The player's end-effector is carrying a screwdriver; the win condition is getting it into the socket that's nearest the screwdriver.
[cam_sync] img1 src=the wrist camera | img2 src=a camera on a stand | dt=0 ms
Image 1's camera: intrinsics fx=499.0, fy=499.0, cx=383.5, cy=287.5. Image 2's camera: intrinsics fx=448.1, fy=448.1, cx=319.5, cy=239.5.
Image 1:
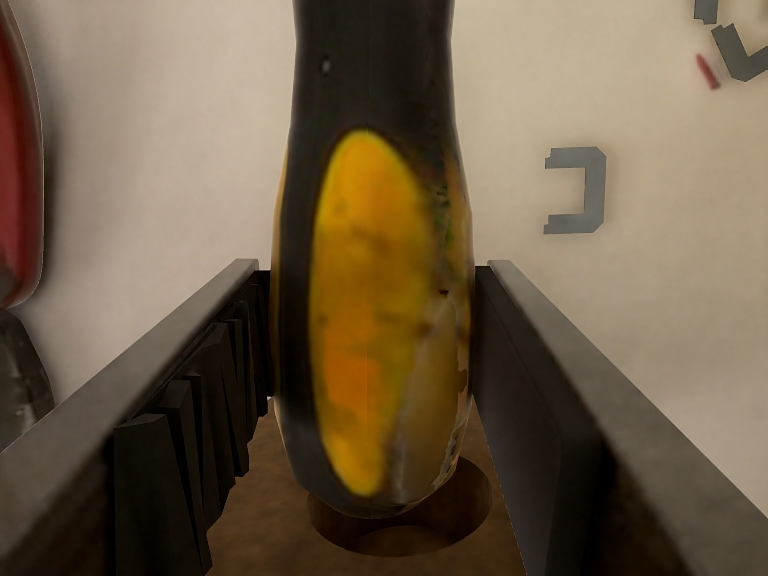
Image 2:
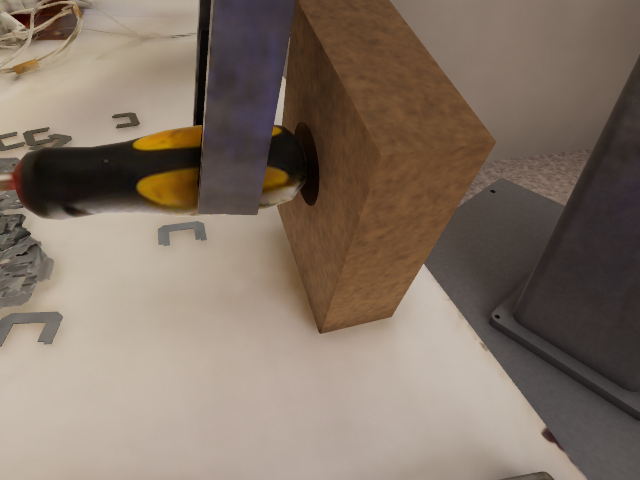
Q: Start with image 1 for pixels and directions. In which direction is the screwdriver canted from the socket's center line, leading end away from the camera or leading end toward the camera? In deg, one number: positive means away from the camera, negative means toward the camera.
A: -1
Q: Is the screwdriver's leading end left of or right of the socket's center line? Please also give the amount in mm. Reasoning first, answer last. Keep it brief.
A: Leading end at (372, 493), socket at (399, 491)
Gap along the axis ≈ 2.4 mm
Pushed straight in, it lands at (373, 505)
Its miss has a component of 26.5 px left
Scale that way ≈ 5.47 px/mm
Offset = 26.5 / 5.47 = 4.8 mm
Final answer: Left, 4.8 mm
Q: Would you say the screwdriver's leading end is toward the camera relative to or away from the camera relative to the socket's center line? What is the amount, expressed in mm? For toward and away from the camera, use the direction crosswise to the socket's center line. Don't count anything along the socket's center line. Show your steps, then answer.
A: Image 1: leading end at (372, 493), socket at (399, 491)
Image 2: leading end at (303, 162), socket at (305, 164)
Let g be the gap along the axis, d the offset away from image 1's camera, and s the offset to the right in image 1
s ≈ -4.8 mm
In image 1 it looks 0.0 mm out along the axis: 0.84 g + 0.54 d + 0.02 s = 0.0
In image 2 it looks -0.9 mm across the axis (down is positive): 0.88 d - 0.48 s = -0.9
Solving: g = 2.5 mm, d = -3.6 mm
Final answer: Toward, 3.6 mm
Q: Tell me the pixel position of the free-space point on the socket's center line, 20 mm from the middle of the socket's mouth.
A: (392, 390)
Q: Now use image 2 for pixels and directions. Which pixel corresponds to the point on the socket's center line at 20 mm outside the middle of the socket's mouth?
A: (257, 170)
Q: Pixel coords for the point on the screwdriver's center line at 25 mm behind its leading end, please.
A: (239, 168)
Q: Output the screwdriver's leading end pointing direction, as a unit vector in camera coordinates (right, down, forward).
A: [0.97, -0.13, 0.22]
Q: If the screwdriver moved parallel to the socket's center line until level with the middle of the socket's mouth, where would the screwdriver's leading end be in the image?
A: (309, 161)
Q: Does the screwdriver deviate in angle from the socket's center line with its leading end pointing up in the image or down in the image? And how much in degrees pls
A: Down, 2°
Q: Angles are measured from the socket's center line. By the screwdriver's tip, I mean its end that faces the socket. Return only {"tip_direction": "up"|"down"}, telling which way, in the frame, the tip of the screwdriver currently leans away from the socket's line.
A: {"tip_direction": "down"}
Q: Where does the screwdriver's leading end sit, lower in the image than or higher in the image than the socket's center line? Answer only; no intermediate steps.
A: Higher
